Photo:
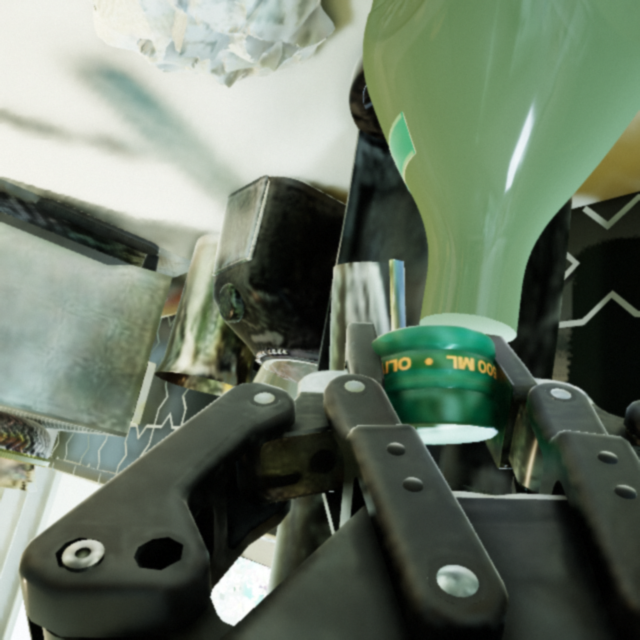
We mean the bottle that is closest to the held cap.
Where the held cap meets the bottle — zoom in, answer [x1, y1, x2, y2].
[300, 200, 610, 510]
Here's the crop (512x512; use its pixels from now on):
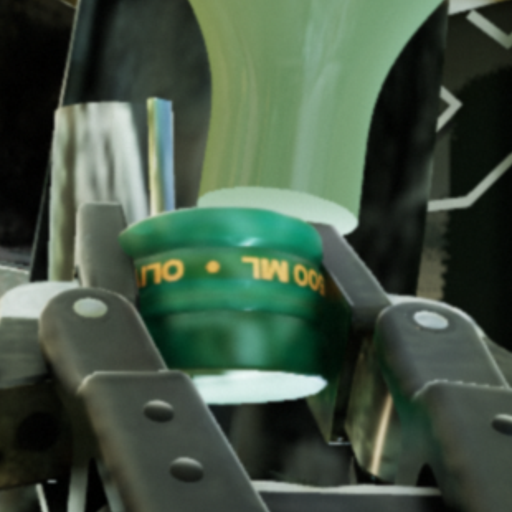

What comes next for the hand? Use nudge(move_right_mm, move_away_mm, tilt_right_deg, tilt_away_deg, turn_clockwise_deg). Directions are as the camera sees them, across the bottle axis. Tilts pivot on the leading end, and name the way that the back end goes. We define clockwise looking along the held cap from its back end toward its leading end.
nudge(8.5, 7.1, -10, 2, 0)

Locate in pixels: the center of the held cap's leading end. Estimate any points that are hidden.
(216, 237)

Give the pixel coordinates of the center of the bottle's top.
(275, 214)

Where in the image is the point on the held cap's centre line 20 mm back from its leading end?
(220, 366)

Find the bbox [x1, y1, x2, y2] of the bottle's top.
[196, 186, 356, 239]

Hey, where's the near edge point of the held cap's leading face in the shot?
(217, 202)

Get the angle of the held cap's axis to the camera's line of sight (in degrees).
72°

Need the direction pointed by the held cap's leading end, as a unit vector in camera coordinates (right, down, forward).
[0.03, -0.94, 0.35]

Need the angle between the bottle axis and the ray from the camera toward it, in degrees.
72°

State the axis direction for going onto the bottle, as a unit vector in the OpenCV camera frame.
[0.20, -0.94, 0.29]

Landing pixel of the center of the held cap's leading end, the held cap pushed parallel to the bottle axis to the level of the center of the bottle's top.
(223, 193)
